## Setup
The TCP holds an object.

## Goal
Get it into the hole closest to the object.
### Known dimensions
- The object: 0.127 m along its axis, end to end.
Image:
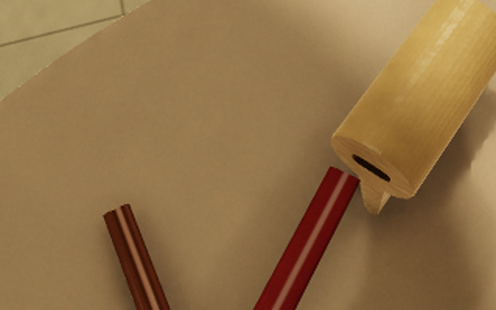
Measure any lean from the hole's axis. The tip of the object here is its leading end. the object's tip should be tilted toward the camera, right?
yes

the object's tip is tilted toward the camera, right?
no

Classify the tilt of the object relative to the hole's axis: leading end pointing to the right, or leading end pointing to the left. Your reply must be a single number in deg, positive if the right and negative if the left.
-8

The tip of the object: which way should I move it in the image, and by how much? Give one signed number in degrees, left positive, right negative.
-8°

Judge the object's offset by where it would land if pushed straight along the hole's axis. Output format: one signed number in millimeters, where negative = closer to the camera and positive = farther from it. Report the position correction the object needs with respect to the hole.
2

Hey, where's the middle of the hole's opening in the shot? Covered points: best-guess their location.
[370, 167]

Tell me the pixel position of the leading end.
[344, 173]

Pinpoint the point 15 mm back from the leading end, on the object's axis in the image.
[305, 250]

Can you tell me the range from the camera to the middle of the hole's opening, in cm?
10.9 cm

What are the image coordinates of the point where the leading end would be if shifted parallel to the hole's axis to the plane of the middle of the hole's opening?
[358, 154]

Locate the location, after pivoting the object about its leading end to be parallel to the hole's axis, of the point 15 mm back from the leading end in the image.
[294, 244]
